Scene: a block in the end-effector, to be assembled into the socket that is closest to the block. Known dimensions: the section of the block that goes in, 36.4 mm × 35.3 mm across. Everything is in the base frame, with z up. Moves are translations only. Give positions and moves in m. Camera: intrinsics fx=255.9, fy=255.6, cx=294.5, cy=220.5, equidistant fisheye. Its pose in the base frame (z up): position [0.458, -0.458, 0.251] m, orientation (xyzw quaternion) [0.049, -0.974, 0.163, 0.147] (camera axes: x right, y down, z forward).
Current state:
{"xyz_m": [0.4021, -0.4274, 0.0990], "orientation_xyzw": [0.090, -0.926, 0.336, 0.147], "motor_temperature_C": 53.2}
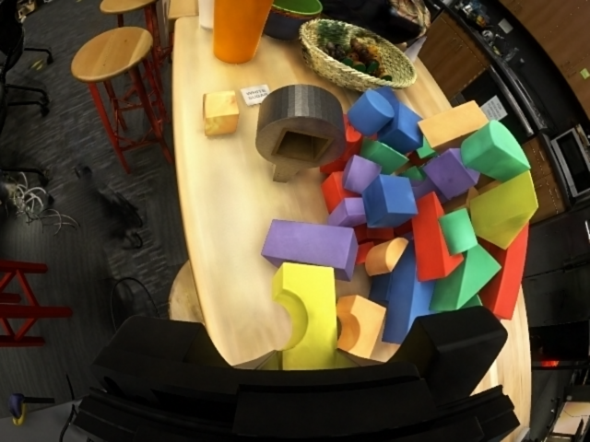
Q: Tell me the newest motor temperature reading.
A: 53.2 C
